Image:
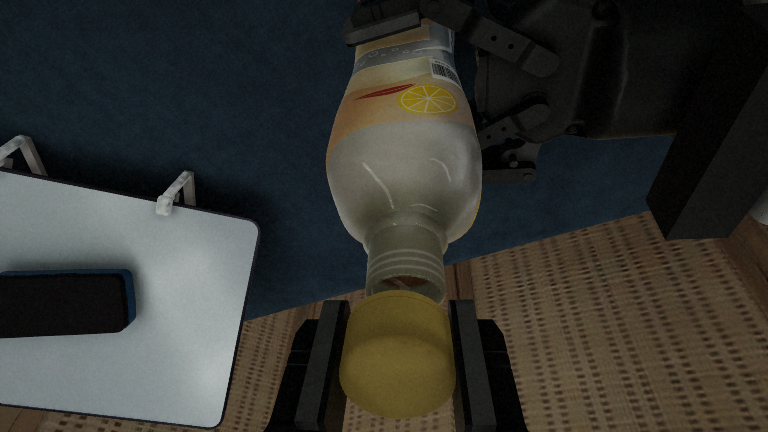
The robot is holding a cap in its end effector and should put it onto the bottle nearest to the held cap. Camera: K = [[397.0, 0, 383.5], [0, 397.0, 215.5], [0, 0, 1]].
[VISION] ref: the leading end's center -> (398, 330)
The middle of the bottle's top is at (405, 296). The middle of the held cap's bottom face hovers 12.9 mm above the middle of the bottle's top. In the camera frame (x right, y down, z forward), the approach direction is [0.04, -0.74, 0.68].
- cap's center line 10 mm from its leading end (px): (397, 356)
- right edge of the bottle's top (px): (445, 296)
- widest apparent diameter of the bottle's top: 80 px
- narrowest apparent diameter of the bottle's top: 43 px
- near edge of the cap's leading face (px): (399, 289)
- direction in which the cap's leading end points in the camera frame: [0.06, -0.47, 0.88]
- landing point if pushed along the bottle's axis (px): (399, 292)
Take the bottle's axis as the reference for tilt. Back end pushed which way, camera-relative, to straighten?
Away from the camera.
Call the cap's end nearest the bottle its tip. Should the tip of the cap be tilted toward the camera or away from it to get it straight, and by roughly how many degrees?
Toward the camera, 19°
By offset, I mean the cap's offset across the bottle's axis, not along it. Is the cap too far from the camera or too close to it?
Too close to the camera, by 2 mm.
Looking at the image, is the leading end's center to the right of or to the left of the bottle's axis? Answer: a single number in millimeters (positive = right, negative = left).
-2
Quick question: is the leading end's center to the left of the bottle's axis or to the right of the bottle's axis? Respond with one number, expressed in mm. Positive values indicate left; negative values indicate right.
2
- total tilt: 19°
